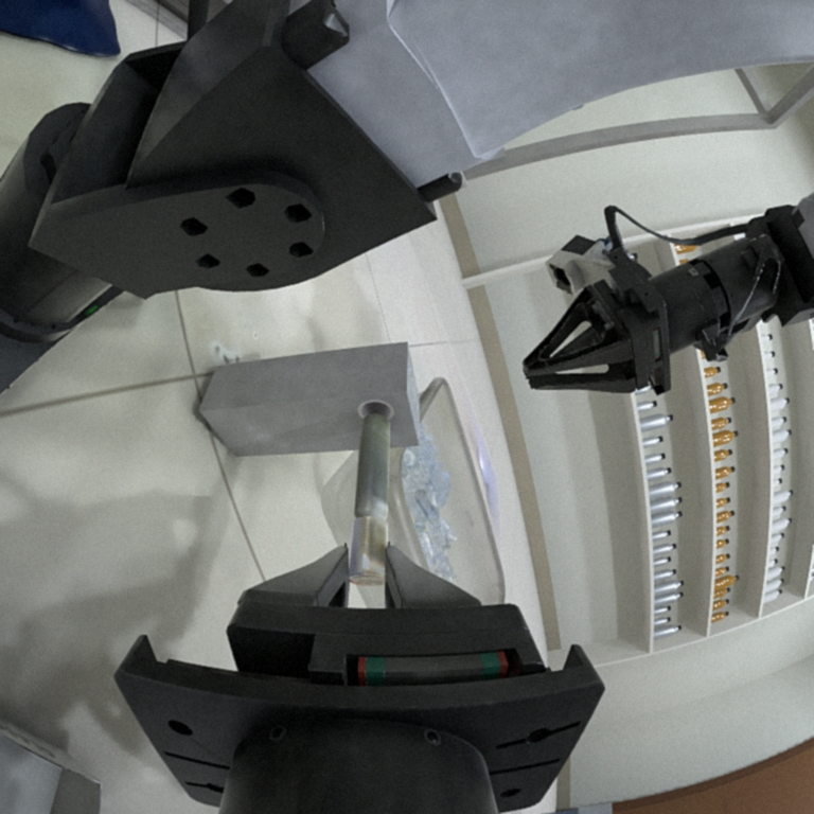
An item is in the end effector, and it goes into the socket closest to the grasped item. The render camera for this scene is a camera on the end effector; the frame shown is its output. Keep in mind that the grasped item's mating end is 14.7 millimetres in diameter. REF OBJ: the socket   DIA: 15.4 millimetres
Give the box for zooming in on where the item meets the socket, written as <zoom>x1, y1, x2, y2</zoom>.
<zoom>290, 370, 450, 530</zoom>
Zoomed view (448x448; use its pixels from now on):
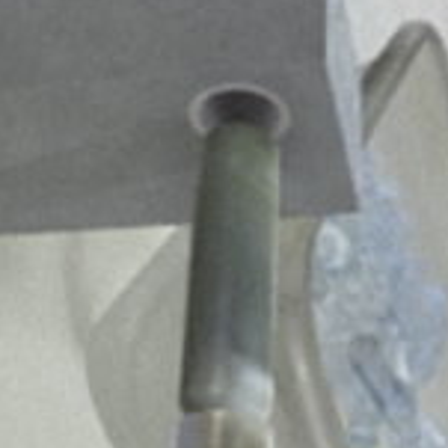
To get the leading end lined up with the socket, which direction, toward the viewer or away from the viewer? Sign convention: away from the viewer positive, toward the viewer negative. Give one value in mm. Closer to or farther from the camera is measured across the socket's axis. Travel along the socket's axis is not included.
-2.0
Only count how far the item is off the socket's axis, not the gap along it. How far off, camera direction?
2.0 mm too far from the camera.
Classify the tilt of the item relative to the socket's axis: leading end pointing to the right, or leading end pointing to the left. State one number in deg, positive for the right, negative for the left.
-1
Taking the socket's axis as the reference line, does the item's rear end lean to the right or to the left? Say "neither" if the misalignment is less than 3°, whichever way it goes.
neither
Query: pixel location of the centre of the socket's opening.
x=239, y=116
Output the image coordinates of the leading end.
x=239, y=145
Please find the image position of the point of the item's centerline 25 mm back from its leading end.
x=232, y=261
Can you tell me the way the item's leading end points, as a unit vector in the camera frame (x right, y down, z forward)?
[0.00, -0.75, 0.66]
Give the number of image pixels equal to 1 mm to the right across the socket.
5.5
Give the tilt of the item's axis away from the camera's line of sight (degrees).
51
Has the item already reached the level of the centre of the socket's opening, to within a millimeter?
No
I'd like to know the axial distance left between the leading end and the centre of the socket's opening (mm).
5.0
